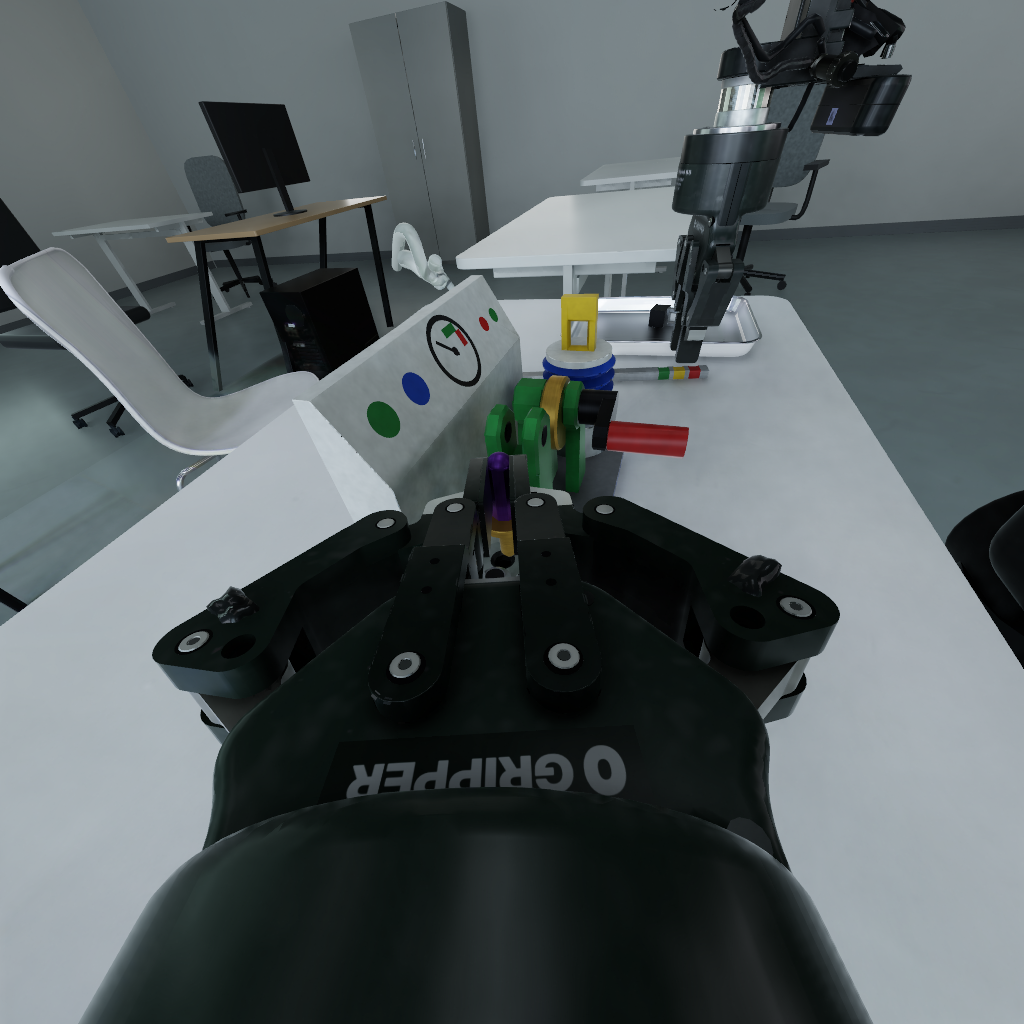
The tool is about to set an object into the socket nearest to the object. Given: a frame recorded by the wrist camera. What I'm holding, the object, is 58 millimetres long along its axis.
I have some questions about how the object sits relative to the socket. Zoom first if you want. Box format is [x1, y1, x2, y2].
[470, 480, 590, 600]
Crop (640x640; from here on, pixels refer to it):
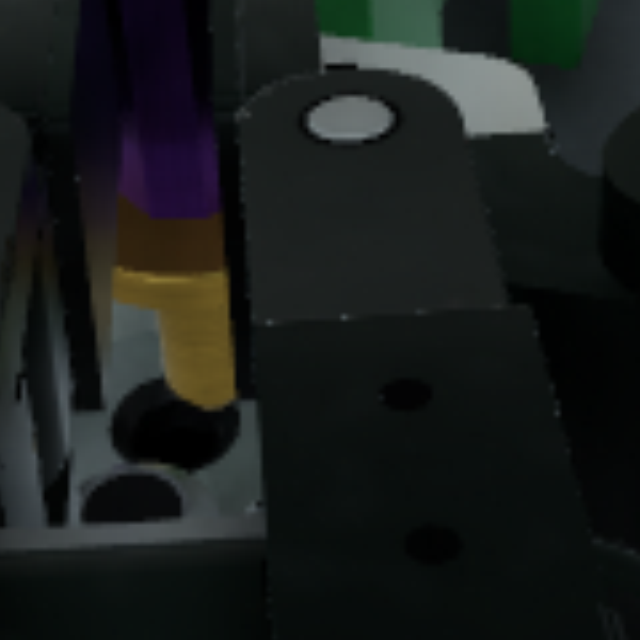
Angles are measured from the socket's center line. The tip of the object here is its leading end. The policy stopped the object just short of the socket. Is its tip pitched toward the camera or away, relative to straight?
Its tip is pitched away from the camera.
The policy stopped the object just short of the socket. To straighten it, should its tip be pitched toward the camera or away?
Its tip should be pitched toward the camera.
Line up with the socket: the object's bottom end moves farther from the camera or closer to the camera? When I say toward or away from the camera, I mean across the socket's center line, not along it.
farther
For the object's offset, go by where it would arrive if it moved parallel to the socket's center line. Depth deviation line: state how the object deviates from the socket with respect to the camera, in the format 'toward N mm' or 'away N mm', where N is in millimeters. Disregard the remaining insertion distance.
toward 6.4 mm
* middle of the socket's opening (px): (174, 424)
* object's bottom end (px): (211, 388)
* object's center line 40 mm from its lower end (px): (172, 57)
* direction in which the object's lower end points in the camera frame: [0.07, 0.71, 0.70]
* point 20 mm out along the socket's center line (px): (150, 279)
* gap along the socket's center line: 11.4 mm
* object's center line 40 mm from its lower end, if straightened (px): (161, 47)
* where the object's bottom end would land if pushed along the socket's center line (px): (223, 469)
